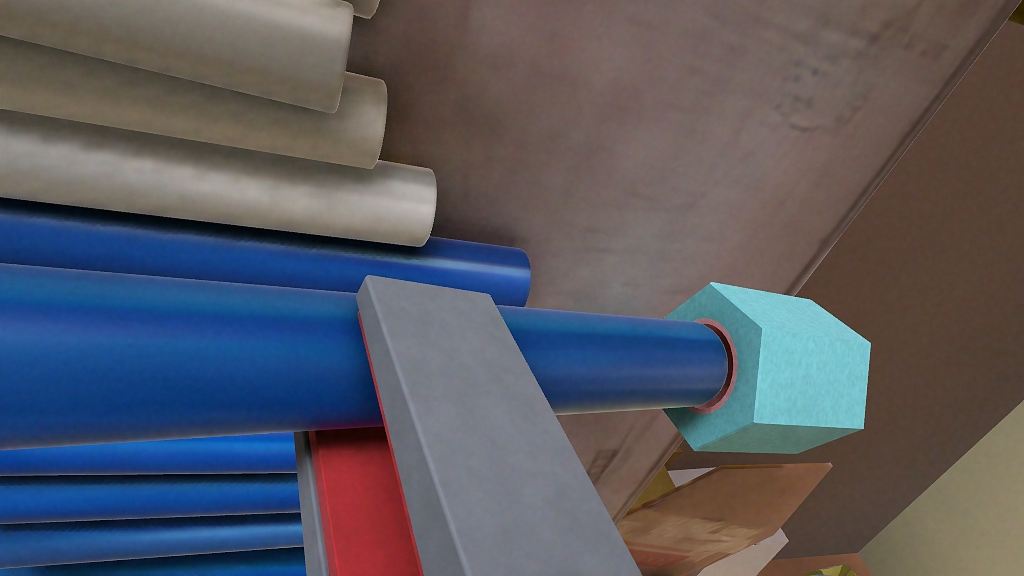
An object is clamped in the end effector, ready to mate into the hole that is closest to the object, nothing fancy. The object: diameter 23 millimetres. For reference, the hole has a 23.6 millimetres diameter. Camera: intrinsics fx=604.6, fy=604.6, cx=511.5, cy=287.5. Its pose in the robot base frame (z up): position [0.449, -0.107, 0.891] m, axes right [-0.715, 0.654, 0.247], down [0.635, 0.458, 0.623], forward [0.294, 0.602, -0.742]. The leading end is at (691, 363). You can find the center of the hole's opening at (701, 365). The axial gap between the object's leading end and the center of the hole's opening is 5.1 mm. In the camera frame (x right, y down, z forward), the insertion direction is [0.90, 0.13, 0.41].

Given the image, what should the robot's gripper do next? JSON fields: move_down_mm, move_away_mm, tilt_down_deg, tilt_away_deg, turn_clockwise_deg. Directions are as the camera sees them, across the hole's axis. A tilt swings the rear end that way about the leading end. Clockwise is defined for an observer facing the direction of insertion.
{"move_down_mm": 0.3, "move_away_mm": 1.7, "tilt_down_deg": -3, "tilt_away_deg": 14, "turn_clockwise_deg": 0}
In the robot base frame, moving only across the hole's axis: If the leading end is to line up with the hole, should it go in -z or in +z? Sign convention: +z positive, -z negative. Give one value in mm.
-1.1
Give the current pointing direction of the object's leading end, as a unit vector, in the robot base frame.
[-0.32, 0.92, -0.22]
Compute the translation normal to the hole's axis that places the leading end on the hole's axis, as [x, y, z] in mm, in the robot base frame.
[1.2, 0.6, -1.1]
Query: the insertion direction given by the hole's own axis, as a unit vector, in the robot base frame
[-0.44, 0.90, 0.00]
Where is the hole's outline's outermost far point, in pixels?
(673, 362)
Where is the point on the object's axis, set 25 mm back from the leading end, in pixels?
(631, 362)
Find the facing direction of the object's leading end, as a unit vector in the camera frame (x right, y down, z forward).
[0.78, 0.08, 0.63]
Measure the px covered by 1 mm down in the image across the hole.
3.6
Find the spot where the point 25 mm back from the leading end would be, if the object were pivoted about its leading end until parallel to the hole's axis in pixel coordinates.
(615, 355)
